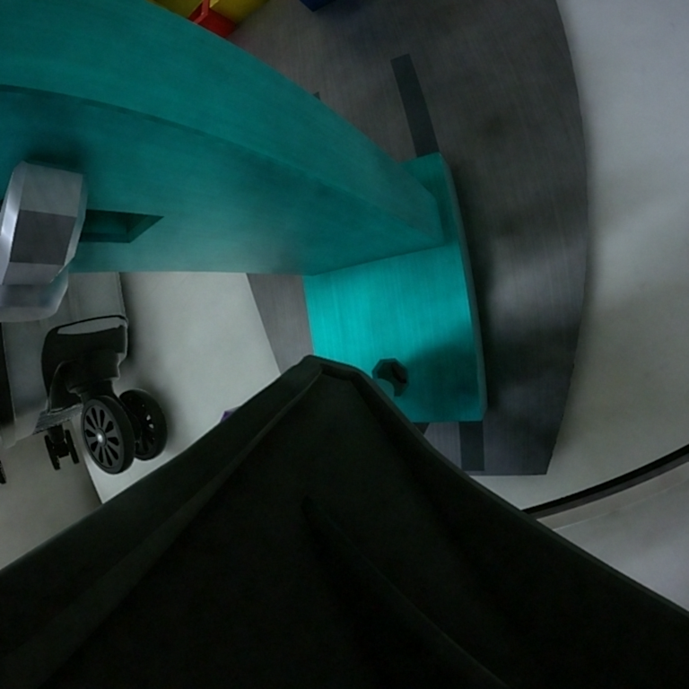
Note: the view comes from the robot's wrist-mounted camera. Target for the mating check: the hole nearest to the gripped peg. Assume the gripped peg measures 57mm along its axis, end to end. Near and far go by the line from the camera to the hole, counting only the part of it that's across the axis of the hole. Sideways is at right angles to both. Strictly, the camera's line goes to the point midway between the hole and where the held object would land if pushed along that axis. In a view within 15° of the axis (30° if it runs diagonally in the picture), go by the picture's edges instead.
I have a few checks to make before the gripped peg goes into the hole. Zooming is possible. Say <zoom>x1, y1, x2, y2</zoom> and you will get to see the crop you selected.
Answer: <zoom>340, 340, 440, 440</zoom>
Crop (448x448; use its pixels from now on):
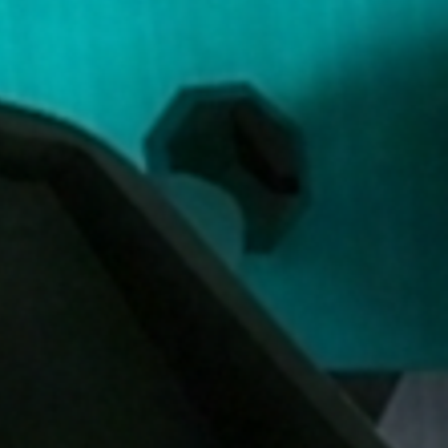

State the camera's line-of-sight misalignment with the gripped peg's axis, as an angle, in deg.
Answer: 27

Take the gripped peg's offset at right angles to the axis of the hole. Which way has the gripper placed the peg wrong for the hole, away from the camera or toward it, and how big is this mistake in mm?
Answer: Away from the camera, 2.6 mm.

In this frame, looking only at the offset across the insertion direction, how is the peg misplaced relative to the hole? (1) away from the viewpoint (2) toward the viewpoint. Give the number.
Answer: 1

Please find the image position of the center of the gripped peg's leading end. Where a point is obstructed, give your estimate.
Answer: (208, 221)

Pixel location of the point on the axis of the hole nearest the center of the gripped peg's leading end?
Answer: (220, 172)

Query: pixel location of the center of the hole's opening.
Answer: (224, 170)

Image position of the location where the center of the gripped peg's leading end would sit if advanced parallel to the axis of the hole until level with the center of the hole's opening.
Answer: (212, 219)

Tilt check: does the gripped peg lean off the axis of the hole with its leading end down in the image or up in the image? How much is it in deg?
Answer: 1° down

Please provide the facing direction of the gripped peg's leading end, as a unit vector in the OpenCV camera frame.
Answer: [0.49, -0.11, 0.86]

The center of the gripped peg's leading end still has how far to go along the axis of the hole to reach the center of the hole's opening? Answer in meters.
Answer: 0.0006 m

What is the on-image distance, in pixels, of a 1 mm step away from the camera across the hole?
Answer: 13.7
